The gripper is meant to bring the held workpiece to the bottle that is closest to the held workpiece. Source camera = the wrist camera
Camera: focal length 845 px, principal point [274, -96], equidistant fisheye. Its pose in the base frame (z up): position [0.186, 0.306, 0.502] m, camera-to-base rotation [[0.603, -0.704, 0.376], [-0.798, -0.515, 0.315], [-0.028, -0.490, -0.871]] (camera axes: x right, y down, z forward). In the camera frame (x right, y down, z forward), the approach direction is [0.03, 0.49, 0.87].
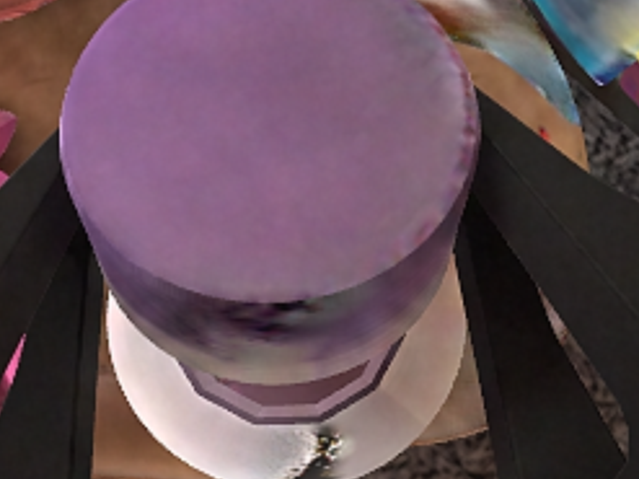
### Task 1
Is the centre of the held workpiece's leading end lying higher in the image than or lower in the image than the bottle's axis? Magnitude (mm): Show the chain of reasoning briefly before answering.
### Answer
Leading end at [273, 210], bottle at [284, 307]
Gap along the axis ≈ 34.7 mm
Pushed straight on, it lands at [279, 240]
Its miss has a component of 67.7 px toward the top of the picture
Scale that way ≈ 5.62 px/mm
Offset = 67.7 / 5.62 = 12.0 mm
So: 12.0 mm higher
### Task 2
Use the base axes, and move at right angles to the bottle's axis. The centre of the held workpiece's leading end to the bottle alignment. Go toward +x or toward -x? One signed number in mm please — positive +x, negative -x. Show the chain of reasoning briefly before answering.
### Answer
Move to the right ≈ 0.8 mm, along [0.60, -0.80, 0.00]
Move toward the bottom of the picture ≈ 12.0 mm, along [-0.80, -0.60, 0.00]
x: 0.8 × 0.6 + 12.0 × -0.8 = -9.1 mm
So: -9.1
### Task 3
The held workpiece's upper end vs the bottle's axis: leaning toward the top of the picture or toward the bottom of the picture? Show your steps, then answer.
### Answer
Leading end at [273, 210]
20 mm back along its center line: [269, 138]
If it were straight, that would be at [268, 184]
The difference has a component of 47.8 px toward the top of the picture
At about 8.5 px/mm, that's 47.8 / 8.5 = 5.6 mm
Its upper end leans asin(5.6 / 20) = 16° that way, so its leading end points toward the bottom of the picture
So: Up
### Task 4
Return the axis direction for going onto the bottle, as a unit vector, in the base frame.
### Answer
[0.00, 0.00, -1.00]
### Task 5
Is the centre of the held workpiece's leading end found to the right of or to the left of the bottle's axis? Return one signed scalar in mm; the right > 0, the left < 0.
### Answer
-0.8
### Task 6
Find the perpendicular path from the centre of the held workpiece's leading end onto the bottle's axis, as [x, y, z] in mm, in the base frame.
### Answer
[-9.1, -7.9, 0.0]
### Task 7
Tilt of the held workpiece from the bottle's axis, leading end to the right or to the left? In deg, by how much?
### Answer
0 deg
